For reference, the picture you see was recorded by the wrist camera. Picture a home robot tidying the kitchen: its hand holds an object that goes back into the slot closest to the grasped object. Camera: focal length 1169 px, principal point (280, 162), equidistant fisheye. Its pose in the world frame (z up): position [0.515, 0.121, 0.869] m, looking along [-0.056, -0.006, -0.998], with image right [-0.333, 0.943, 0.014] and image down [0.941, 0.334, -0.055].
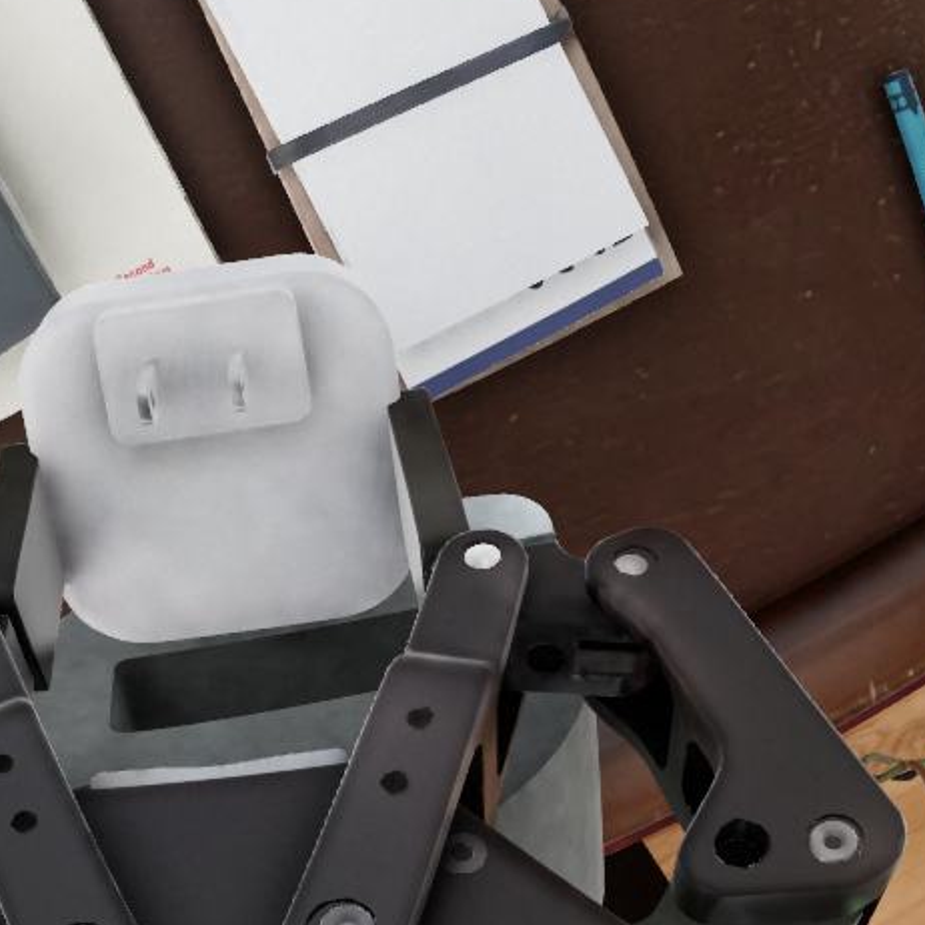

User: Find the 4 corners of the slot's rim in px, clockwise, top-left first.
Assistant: (115, 660), (445, 602), (470, 672), (106, 736)
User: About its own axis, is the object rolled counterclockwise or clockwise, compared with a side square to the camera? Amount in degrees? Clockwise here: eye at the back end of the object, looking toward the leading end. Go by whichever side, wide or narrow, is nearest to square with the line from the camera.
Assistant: Clockwise, 5°
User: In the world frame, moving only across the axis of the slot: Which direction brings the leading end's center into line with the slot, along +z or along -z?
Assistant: +z
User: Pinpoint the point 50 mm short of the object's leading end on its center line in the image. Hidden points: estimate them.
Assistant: (199, 335)
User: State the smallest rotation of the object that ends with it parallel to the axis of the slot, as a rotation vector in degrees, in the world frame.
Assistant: [-1, 3, 2]
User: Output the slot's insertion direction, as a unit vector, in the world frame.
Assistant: [0.84, 0.49, -0.23]
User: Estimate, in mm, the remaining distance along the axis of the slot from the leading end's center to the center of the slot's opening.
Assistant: 13.0 mm
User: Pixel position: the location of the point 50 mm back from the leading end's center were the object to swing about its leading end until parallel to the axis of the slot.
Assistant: (187, 341)
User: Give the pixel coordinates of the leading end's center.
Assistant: (246, 606)
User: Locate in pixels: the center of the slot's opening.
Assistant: (283, 670)
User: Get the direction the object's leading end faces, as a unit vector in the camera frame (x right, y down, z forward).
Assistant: [0.14, 0.98, 0.13]
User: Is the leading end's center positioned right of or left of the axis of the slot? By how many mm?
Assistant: Left, 3.8 mm
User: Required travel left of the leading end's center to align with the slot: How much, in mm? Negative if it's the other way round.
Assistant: -3.8
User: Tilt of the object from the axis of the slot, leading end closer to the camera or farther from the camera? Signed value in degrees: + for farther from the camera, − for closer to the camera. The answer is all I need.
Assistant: -3
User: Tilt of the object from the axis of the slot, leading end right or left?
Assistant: Left
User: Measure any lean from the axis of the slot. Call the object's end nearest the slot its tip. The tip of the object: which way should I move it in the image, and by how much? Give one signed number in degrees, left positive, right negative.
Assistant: -2°
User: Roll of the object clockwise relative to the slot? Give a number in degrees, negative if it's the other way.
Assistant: 2
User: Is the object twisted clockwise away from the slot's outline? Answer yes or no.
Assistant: Yes
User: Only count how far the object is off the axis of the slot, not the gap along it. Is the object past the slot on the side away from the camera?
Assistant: Yes
